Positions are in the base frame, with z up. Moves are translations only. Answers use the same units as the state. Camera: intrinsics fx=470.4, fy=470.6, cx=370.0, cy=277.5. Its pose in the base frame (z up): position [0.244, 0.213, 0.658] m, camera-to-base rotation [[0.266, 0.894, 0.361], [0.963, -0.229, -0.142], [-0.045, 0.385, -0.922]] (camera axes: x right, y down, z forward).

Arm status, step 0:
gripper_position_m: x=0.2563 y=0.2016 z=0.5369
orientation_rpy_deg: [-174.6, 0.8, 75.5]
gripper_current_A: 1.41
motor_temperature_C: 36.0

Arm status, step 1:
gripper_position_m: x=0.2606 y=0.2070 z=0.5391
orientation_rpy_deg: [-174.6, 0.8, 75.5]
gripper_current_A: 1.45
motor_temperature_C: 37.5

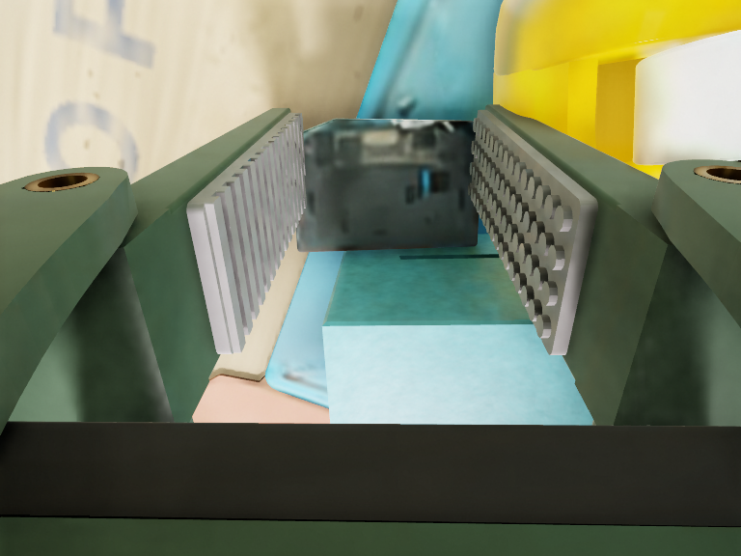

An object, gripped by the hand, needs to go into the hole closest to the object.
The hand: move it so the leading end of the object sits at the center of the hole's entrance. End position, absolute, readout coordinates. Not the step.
x=0.2674 y=0.2336 z=0.5443
